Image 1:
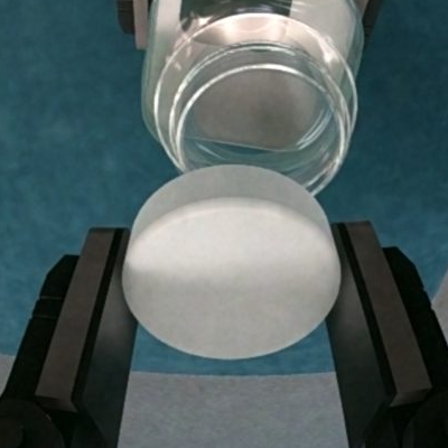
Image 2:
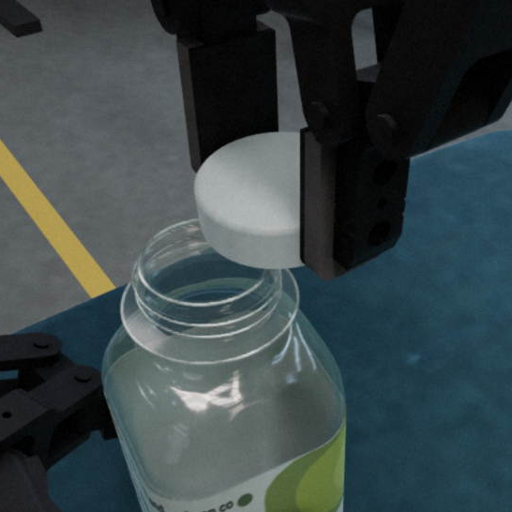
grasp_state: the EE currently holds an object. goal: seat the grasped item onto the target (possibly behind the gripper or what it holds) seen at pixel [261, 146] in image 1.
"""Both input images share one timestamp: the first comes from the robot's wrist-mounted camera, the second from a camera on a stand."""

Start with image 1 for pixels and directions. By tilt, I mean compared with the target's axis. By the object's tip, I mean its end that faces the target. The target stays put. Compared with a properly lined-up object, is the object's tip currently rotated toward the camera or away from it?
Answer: The tip is rotated 4° away from the camera.

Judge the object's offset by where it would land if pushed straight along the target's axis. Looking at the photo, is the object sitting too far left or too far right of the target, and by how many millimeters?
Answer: Too far left, 7.1 mm

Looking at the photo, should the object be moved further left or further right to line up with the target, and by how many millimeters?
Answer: Further right, 7.1 mm

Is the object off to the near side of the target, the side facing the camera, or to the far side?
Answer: far

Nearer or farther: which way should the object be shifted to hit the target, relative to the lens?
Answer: Nearer
